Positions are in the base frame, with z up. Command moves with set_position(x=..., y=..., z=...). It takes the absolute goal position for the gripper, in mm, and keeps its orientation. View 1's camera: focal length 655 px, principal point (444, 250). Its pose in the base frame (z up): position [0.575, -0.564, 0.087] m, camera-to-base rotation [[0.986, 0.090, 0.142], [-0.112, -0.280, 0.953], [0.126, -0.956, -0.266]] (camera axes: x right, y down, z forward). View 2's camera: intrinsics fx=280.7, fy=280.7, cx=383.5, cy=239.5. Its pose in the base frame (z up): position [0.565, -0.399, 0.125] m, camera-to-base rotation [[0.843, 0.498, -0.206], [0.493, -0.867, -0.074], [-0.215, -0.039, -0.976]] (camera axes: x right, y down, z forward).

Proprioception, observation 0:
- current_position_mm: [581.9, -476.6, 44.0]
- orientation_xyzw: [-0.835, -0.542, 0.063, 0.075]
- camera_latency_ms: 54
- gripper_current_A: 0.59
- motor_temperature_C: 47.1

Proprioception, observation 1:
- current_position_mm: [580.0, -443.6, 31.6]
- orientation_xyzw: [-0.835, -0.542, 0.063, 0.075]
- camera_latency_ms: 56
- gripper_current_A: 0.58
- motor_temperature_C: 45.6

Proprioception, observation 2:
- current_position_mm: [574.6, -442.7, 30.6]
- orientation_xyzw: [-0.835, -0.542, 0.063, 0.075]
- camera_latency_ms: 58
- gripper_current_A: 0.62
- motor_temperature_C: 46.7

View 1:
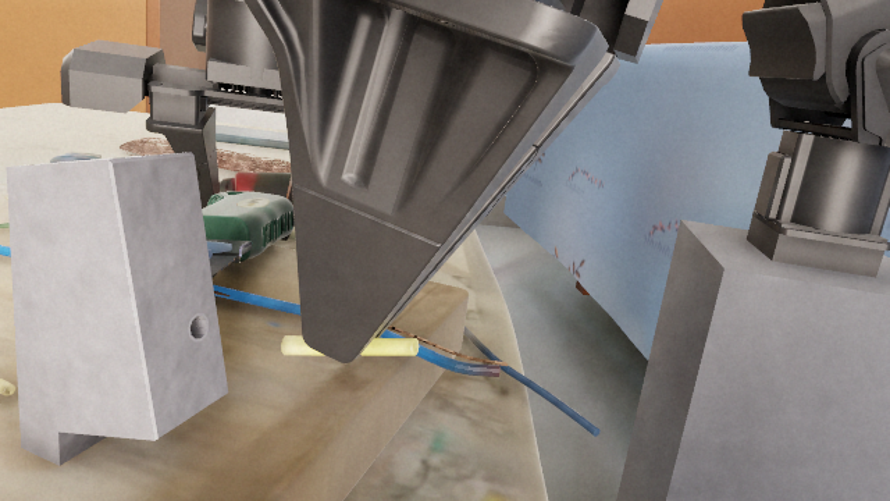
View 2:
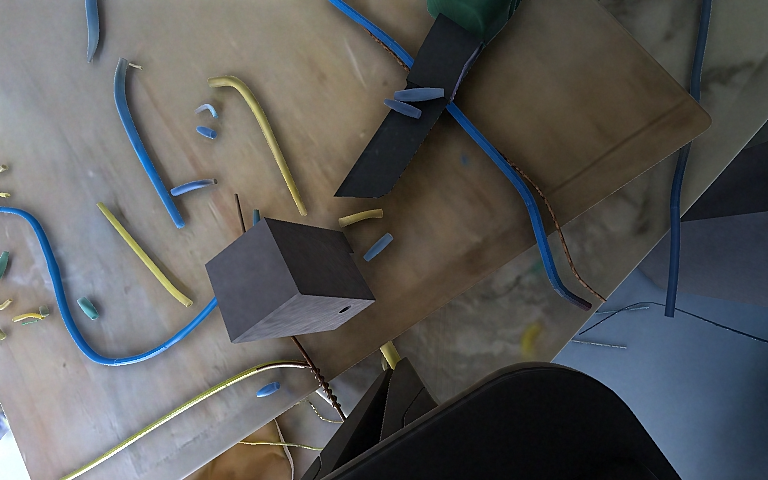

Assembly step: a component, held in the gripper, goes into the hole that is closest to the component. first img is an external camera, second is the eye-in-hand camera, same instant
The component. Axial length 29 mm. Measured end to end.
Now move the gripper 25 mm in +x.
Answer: set_position(x=599.6, y=-442.7, z=30.6)
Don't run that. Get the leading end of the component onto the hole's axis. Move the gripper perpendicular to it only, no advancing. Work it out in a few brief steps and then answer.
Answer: Now at [574.6, -442.7, 30.6]
Move by [-2.9, -3.8, 5.0]
x: 574.6 - 2.9 = 571.7
y: -442.7 - 3.8 = -446.5
z: 30.6 + 5.0 = 35.6
Final answer: set_position(x=571.7, y=-446.5, z=35.6)
